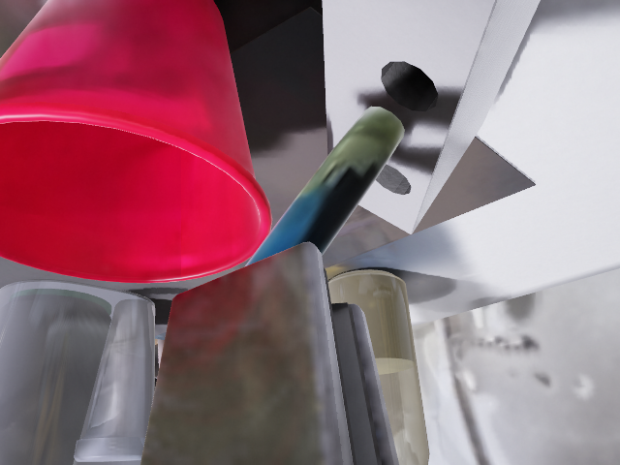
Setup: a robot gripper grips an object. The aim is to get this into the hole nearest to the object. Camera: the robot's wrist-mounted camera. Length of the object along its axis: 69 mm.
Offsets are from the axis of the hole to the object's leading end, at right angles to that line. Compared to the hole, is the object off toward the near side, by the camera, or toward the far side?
Toward the far side, 5.2 mm.
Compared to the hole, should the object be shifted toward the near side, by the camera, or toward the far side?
Toward the near side, 5.2 mm.
